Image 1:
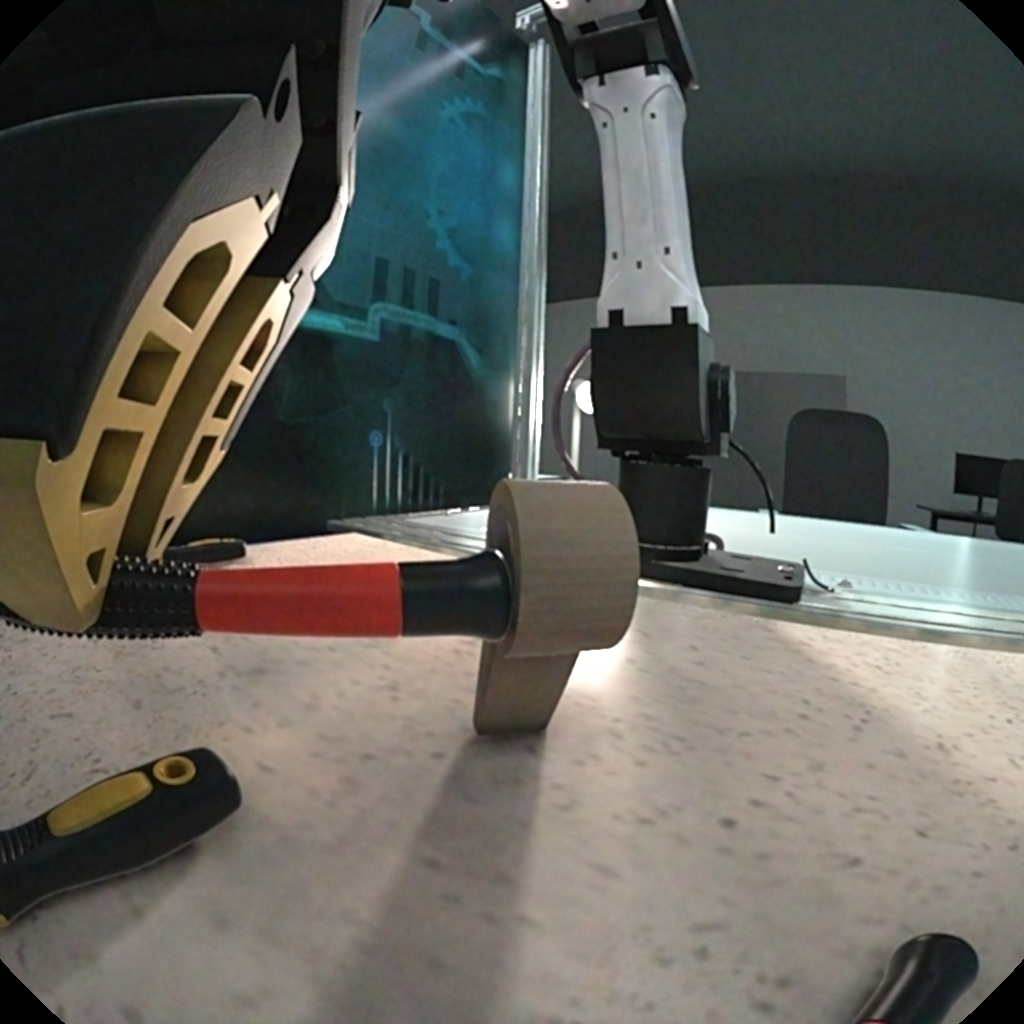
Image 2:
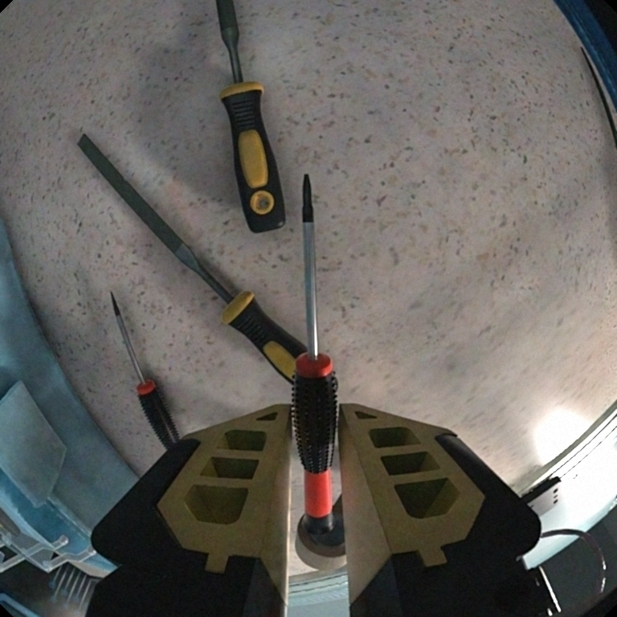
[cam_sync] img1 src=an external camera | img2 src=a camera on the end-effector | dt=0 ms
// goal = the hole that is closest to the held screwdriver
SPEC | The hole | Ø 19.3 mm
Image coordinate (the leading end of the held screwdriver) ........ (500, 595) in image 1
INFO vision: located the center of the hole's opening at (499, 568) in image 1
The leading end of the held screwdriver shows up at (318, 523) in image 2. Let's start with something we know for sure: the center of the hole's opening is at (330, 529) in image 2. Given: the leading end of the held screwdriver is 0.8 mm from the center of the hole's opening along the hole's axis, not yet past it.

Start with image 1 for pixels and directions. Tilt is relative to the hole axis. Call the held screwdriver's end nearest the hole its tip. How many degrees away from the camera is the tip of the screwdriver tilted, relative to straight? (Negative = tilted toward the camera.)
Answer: 7°
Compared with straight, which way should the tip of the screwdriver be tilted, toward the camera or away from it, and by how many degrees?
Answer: Toward the camera, 7°
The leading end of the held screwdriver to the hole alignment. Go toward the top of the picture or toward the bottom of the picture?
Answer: up
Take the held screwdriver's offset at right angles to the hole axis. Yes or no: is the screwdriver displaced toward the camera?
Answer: Yes
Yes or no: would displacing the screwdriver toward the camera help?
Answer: No
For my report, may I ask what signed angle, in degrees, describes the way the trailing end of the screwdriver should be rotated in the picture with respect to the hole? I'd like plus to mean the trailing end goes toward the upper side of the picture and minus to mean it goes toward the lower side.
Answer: +2°
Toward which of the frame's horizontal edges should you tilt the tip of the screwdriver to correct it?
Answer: Toward the bottom edge
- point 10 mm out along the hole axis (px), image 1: (443, 568)
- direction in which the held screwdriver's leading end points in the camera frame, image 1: [0.94, 0.00, 0.34]
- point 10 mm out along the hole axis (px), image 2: (333, 520)
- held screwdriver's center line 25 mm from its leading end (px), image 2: (317, 497)
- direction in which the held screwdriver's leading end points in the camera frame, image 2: [0.04, 0.94, 0.34]
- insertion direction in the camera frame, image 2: [-0.09, 0.94, 0.34]
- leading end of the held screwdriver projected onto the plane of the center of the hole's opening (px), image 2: (318, 524)
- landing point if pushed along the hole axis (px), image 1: (505, 595)
